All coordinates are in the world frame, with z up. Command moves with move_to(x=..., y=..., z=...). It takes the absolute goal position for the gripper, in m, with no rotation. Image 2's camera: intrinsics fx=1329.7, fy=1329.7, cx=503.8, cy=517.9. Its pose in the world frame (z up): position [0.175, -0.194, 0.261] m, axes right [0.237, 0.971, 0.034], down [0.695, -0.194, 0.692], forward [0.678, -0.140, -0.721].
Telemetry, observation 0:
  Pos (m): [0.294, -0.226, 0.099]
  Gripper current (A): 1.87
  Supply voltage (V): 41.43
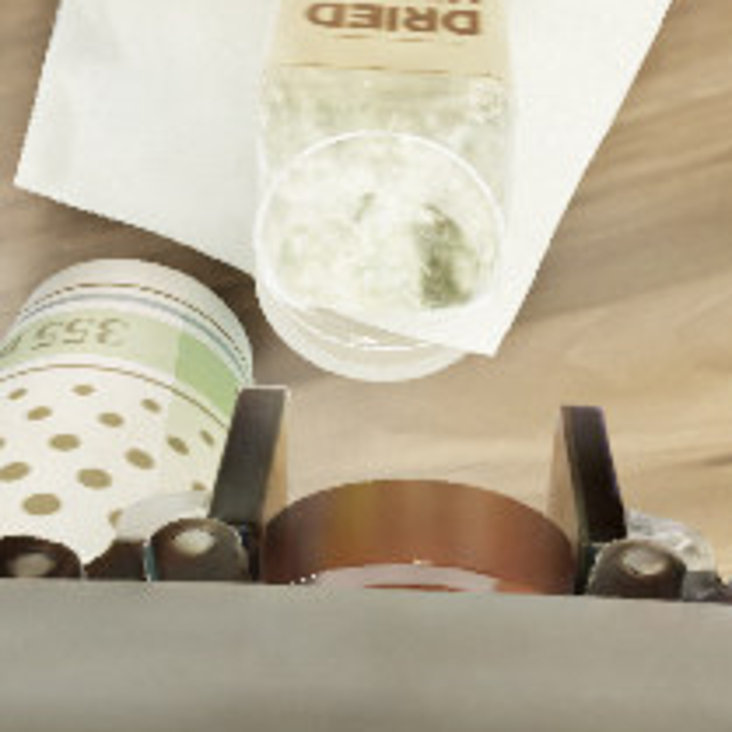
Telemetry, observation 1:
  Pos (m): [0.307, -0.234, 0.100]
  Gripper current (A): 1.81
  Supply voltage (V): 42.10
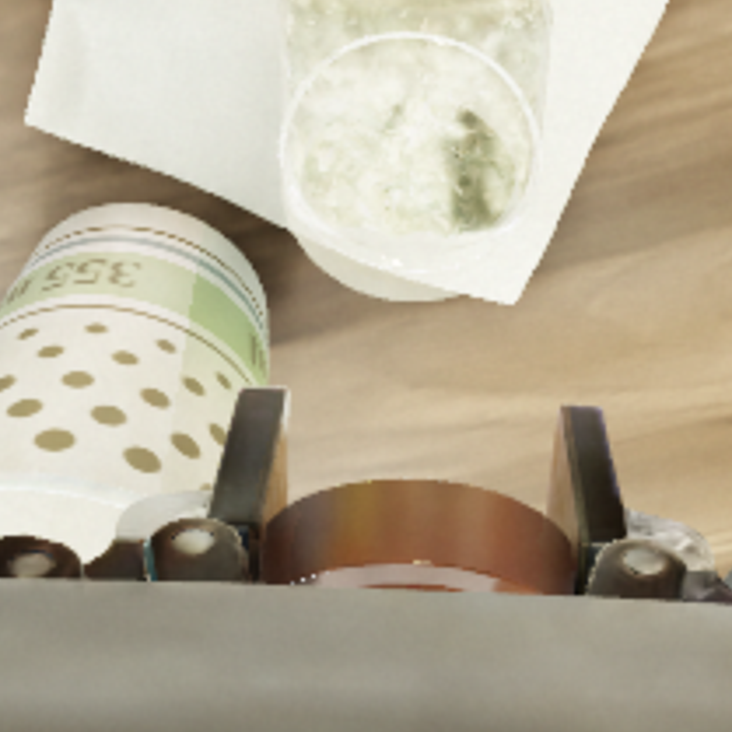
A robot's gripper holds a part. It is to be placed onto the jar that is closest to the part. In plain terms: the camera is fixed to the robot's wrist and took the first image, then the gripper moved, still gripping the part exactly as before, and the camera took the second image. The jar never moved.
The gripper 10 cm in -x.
move_to(x=0.207, y=-0.234, z=0.100)
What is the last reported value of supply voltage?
42.10 V
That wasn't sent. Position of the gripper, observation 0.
[0.294, -0.226, 0.099]
